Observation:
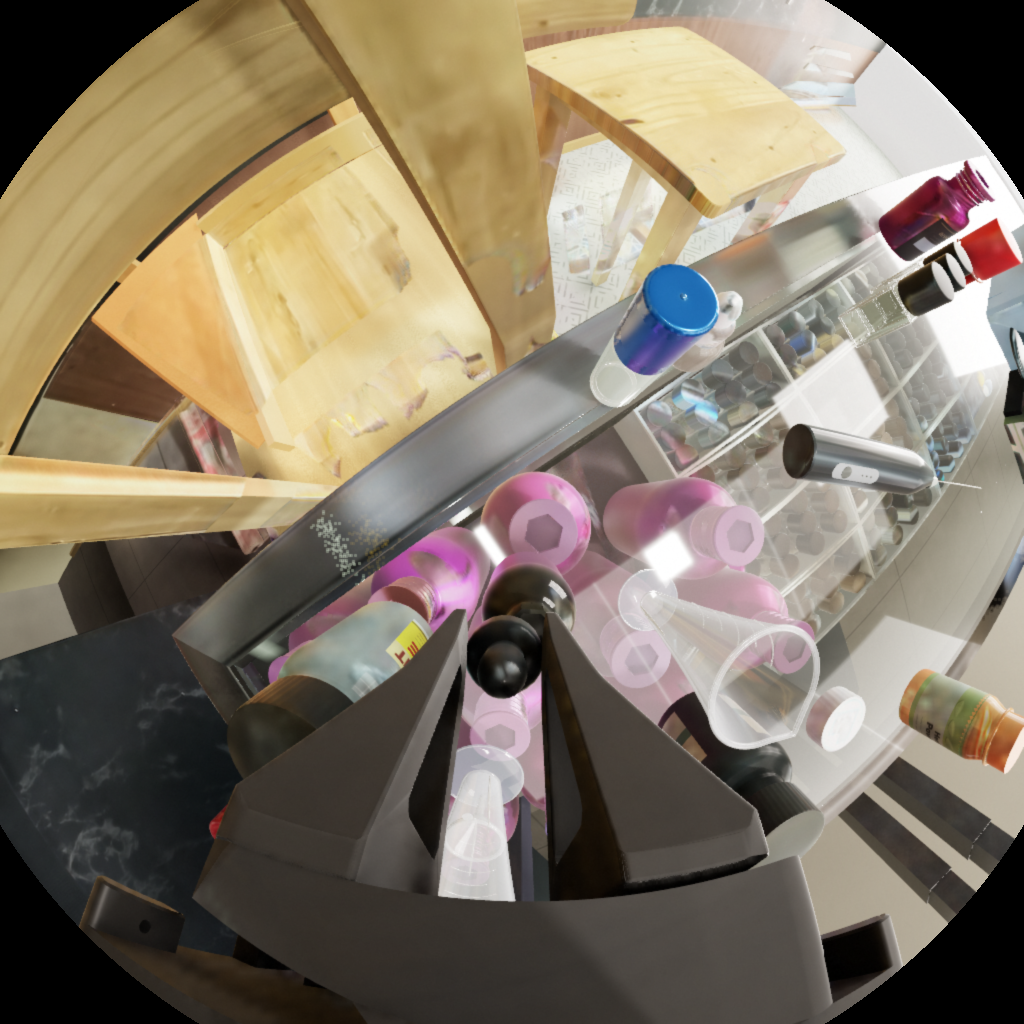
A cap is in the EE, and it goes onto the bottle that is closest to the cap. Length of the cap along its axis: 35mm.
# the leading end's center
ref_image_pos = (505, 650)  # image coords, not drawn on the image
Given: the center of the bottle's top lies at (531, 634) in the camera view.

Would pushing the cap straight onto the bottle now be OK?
No. Swing the cap's back end 9° away from the viewer, pivoting on its leading end. Shift the cap 0.0080 m to the right and 0.0039 m toward the viewer. Then push it straight on.
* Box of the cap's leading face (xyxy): [469, 614, 541, 684]
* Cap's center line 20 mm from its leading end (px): (503, 665)
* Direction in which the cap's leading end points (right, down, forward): [0.01, 0.13, 0.99]
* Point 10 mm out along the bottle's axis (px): (532, 644)
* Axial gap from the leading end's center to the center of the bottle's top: 0.0040 m
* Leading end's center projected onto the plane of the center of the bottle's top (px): (505, 645)
